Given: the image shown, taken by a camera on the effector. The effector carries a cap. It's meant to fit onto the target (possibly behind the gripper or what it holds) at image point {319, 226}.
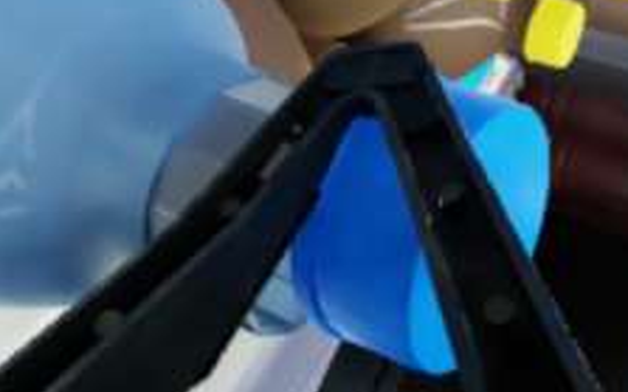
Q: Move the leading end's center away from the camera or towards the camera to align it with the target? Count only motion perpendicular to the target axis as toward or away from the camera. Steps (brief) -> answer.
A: Leading end at (385, 204), target at (319, 226)
Gap along the axis ≈ 5.6 mm
Pushed straight on, it lands at (356, 192)
Its miss has a component of 20.3 px away from the camera
Scale that way ≈ 2.93 px/mm
Offset = 20.3 / 2.93 = 6.9 mm
Final answer: towards
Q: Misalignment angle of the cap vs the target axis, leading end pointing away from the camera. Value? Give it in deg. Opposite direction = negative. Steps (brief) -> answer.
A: Leading end at (385, 204)
10 mm back along its center line: (439, 224)
If it were straight, that would be at (441, 228)
The difference has a component of 2.7 px towards the camera
At about 2.13 px/mm, that's 2.7 / 2.13 = 1.3 mm
Its tail end leans asin(1.3 / 10) = 7° that way, so its leading end points away from the camera
Final answer: 7
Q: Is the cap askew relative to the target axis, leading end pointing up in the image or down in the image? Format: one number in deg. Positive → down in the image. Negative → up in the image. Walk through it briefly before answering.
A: Leading end at (385, 204)
10 mm back along its center line: (439, 224)
If it were straight, that would be at (441, 228)
The difference has a component of 2.1 px up in the image
At about 6.59 px/mm, that's 2.1 / 6.59 = 0.3 mm
Its tail end leans asin(0.3 / 10) = 2° that way, so its leading end points down in the image
Final answer: 2
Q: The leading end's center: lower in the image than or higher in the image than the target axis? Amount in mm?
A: higher, 7.0 mm
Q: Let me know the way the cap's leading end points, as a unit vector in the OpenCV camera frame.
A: [-0.84, -0.30, 0.44]
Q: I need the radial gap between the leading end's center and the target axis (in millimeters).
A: 9.8 mm
